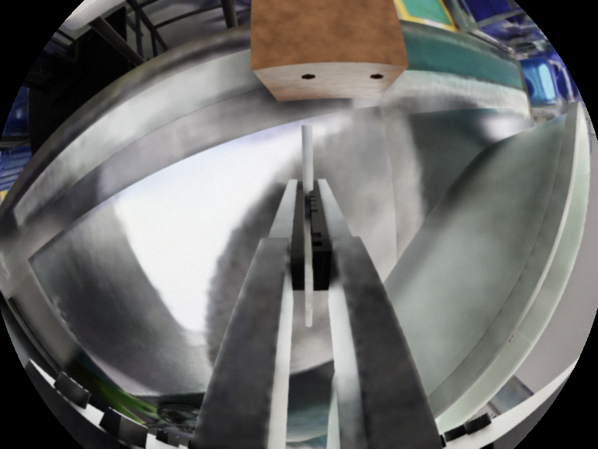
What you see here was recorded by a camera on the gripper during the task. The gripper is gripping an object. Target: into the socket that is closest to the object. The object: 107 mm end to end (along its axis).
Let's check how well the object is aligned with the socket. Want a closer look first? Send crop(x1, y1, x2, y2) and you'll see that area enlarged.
crop(240, 50, 390, 200)
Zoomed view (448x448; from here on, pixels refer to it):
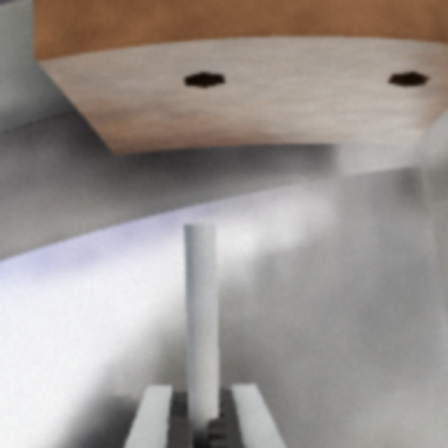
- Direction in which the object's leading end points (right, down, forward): [-0.03, -0.89, -0.45]

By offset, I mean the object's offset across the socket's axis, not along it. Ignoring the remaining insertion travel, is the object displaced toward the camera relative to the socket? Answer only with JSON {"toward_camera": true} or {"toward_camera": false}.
{"toward_camera": false}

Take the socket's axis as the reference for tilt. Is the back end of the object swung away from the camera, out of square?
Yes

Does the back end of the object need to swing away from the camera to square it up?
No
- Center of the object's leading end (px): [200, 223]

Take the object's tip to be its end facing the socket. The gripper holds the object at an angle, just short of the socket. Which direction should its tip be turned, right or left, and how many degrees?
Left, 2 degrees
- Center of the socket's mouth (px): [204, 80]
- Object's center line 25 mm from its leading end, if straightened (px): [211, 426]
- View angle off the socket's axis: 67°
